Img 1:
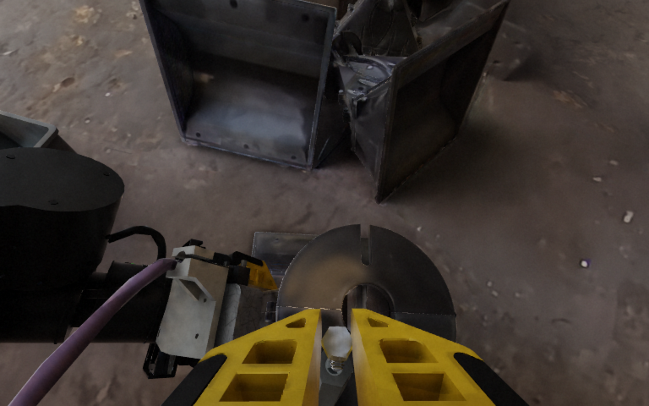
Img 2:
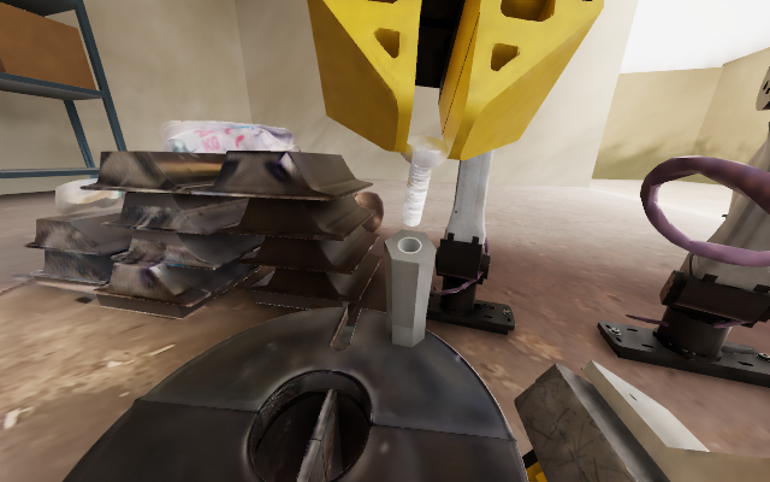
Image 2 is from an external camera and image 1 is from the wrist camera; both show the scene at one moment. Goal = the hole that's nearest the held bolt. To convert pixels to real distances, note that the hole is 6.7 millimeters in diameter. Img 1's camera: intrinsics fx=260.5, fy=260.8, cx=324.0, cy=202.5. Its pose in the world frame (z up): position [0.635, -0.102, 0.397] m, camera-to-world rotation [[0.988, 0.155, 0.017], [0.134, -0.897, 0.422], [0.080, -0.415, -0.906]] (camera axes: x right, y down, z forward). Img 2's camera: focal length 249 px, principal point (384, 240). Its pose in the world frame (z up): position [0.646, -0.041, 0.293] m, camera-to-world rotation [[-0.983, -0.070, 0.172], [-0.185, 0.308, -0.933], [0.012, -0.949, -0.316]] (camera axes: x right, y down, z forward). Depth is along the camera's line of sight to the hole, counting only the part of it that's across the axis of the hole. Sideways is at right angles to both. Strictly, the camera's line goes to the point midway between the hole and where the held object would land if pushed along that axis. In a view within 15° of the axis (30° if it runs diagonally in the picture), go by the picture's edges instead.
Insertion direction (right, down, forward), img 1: [-0.09, 0.75, 0.66]
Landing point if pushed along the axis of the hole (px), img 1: (334, 370)
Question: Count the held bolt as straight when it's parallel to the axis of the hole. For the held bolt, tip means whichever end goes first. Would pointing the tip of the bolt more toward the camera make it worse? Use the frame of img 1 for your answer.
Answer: No
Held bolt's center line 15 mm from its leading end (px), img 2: (419, 176)
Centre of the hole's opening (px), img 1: (334, 365)
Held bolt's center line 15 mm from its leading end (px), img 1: (337, 350)
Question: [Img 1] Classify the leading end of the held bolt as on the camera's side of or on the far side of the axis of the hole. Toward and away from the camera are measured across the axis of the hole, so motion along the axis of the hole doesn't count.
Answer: Camera's side
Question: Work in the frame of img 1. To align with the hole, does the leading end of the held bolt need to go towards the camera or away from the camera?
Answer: Away
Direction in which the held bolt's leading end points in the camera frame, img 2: [-0.09, 0.74, 0.67]
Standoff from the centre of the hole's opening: 8.2 mm
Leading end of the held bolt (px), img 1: (337, 363)
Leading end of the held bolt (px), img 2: (410, 221)
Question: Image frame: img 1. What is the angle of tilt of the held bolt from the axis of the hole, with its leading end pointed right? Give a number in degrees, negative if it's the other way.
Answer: 6
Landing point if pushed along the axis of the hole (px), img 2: (409, 241)
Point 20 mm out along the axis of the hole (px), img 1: (340, 347)
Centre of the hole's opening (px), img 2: (409, 245)
